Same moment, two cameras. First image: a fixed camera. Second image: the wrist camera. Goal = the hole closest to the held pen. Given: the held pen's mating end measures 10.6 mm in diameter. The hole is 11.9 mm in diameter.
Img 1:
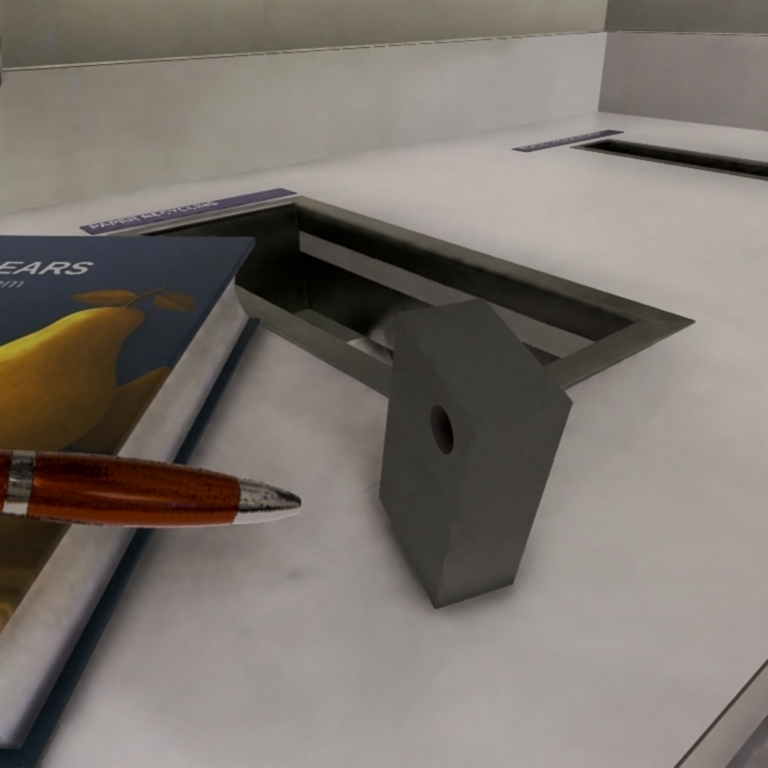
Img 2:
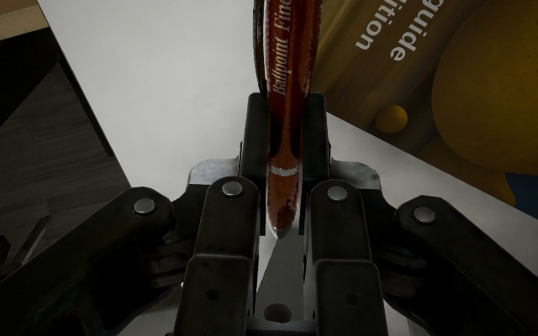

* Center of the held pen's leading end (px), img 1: (298, 505)
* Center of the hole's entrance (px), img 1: (441, 429)
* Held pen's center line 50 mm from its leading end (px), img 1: (48, 485)
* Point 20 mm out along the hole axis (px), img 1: (360, 448)
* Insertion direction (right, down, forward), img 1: [0.93, -0.19, 0.33]
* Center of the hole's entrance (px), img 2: (277, 314)
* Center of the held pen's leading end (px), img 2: (279, 235)
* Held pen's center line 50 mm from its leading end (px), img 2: (285, 165)
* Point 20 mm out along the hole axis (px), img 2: (280, 280)
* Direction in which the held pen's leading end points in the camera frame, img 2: [-0.02, 0.55, 0.83]
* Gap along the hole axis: 35.1 mm
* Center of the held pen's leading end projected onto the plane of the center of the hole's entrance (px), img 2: (274, 296)
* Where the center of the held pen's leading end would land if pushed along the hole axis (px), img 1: (443, 468)

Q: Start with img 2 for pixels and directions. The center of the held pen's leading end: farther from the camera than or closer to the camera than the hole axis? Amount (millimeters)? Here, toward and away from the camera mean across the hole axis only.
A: Farther, 9.7 mm

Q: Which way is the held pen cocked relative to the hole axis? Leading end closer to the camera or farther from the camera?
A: Farther

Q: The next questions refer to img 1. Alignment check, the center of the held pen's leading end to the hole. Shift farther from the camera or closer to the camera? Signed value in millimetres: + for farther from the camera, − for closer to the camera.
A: -4.7

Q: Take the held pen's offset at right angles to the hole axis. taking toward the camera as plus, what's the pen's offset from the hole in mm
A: -4.7 mm
